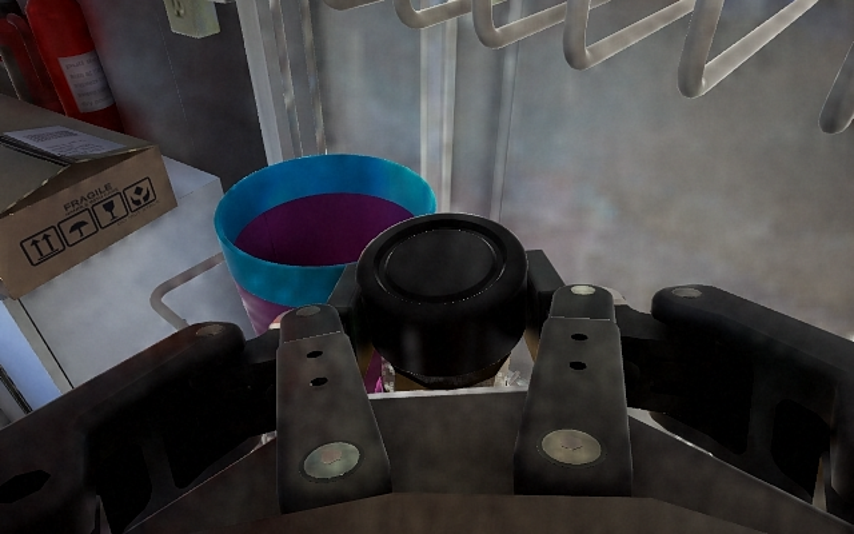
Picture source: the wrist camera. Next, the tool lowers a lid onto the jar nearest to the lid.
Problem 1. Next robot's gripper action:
Tilt the lid's rear end 7 degrees right and 2 degrees away from the camera, pivoting on its lower end. Shift the lid 2.1 mm away from the camera. Then guide it straight on.

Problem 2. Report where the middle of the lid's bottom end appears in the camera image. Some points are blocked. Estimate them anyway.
(446, 314)

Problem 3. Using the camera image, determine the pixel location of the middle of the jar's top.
(445, 337)

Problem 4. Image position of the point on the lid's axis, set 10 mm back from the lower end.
(443, 287)

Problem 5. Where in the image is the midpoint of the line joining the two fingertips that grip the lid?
(444, 288)

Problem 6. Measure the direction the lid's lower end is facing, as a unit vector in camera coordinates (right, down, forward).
[0.11, 0.77, 0.63]

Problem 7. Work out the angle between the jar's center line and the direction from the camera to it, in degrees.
45

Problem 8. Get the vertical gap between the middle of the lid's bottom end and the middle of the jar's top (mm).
11.0

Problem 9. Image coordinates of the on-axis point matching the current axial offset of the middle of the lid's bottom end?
(446, 309)

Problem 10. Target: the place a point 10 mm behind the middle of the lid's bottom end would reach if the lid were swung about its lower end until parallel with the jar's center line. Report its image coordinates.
(448, 286)

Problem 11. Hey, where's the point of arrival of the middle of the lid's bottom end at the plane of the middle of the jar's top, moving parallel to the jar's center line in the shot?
(445, 342)
